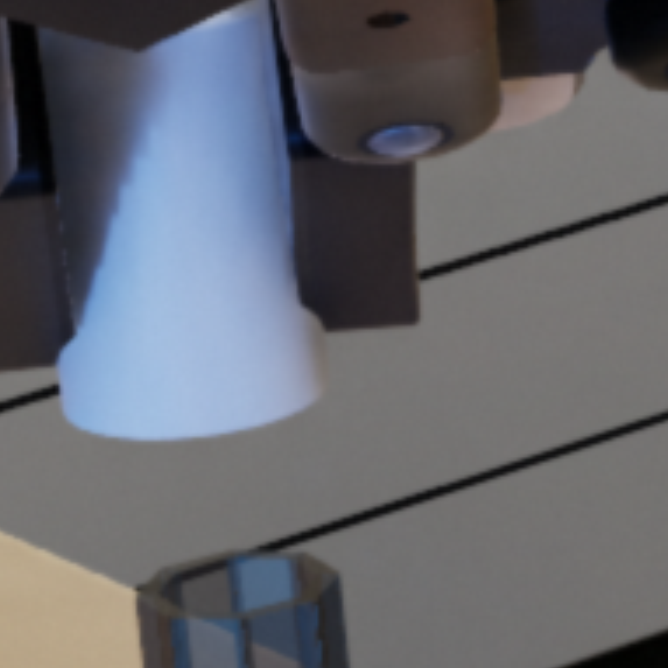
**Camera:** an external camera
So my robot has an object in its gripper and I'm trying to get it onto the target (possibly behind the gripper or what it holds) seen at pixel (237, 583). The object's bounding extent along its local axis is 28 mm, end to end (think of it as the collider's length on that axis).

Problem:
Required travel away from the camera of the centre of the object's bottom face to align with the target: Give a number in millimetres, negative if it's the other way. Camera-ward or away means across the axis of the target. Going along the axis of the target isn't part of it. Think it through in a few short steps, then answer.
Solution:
Leading end at [196, 396], target at [237, 583]
Gap along the axis ≈ 12.6 mm
Pushed straight on, it lands at [216, 574]
Its miss has a component of 11.3 px further from the camera
Scale that way ≈ 5.23 px/mm
Offset = 11.3 / 5.23 = 2.2 mm
So: -2.2
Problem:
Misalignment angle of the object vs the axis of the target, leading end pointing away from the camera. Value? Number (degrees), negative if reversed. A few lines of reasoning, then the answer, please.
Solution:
If it were straight, the object would be seen about 71° from end-on
It's seen about 72° from end-on
Its top leans 72 - 71 = 1° further from the camera, so its leading end points nearer to the camera
So: -1
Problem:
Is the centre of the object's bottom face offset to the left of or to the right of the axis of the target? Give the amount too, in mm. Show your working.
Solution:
Leading end at [196, 396], target at [237, 583]
Gap along the axis ≈ 12.6 mm
Pushed straight on, it lands at [216, 574]
Its miss has a component of 20.4 px to the left
Scale that way ≈ 15.06 px/mm
Offset = 20.4 / 15.06 = 1.4 mm
So: Left, 1.4 mm
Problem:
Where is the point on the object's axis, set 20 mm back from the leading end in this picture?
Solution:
[163, 105]
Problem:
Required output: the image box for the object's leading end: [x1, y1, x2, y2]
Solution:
[63, 354, 330, 440]
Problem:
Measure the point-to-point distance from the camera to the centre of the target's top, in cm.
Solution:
45.5 cm
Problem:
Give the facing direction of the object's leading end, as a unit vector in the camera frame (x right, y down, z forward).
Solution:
[0.11, 0.94, 0.32]
